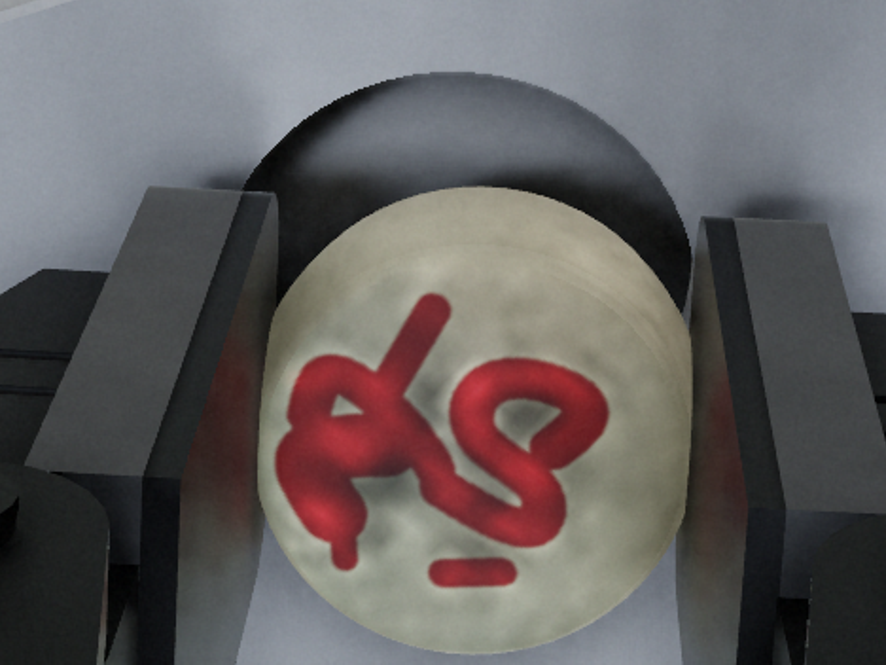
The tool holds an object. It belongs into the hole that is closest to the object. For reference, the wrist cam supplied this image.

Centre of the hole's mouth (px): (455, 300)
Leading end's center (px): (480, 375)
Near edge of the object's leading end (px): (497, 178)
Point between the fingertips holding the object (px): (476, 424)
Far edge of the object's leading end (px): (463, 566)
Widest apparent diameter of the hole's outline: 483 px
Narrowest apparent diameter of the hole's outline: 446 px
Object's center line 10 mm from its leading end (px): (474, 456)
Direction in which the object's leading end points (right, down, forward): [-0.02, -0.22, 0.98]
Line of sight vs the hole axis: 24.2 degrees

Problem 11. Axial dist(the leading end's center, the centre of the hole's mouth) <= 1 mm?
Yes
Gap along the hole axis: 0 mm
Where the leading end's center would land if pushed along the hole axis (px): (480, 373)
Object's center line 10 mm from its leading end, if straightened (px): (473, 458)

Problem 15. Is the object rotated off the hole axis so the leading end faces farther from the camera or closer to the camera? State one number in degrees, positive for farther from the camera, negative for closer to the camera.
0.7

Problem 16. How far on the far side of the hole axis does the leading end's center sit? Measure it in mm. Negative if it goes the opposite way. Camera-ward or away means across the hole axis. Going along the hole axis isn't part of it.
4

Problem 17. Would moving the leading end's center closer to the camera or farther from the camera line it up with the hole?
Closer
